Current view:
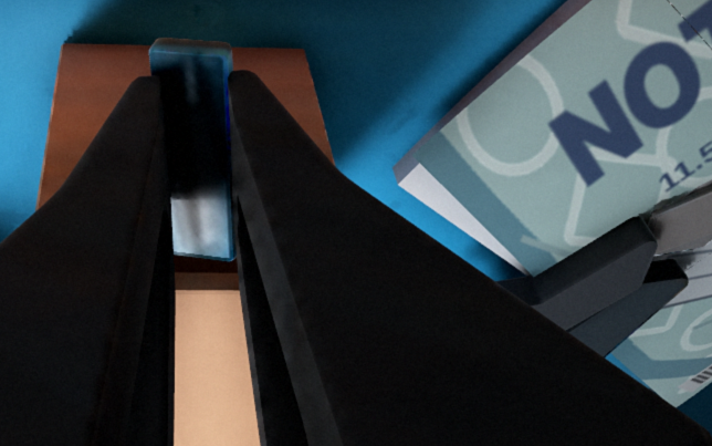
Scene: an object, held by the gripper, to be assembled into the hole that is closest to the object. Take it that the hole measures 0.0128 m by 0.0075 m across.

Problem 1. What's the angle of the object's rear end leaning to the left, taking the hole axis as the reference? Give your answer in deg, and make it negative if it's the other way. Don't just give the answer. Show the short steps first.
Leading end at [203, 251]
20 mm back along its center line: [194, 115]
If it were straight, that would be at [211, 116]
The difference has a component of 16.2 px to the left
At about 8.55 px/mm, that's 16.2 / 8.55 = 1.9 mm
Its rear end leans asin(1.9 / 20) = 5° that way, so its leading end points to the right
So: 5
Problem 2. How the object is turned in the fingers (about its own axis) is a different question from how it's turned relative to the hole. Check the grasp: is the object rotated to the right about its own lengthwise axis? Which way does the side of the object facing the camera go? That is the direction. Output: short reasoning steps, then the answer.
Across its leading end, its midline runs from [169, 247] to [239, 256]
Square in the fingers, that would run from [167, 254] to [240, 249]
So it's rolled about 18° to the left
So: No
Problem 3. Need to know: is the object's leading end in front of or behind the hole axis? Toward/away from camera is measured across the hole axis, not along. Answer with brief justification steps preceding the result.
Leading end at [203, 251], hole at [206, 255]
Gap along the axis ≈ 2.9 mm
Pushed straight in, it lands at [203, 269]
Its miss has a component of 14.5 px toward the viewer
Scale that way ≈ 4.75 px/mm
Offset = 14.5 / 4.75 = 3.1 mm
So: In front
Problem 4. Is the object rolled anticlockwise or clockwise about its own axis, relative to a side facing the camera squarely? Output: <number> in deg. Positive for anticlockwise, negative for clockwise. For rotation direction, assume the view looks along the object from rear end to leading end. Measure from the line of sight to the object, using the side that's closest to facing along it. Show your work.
Across its leading end, its midline runs from [169, 247] to [239, 256]
Square to the camera, that would run from [167, 254] to [240, 249]
So it's rolled about 18° clockwise
So: -18
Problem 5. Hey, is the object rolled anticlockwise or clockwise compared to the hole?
Clockwise
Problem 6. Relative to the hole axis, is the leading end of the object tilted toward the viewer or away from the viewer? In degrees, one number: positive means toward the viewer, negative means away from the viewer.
1
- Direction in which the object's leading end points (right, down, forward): [0.04, 0.82, 0.57]
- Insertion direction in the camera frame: [-0.06, 0.82, 0.58]
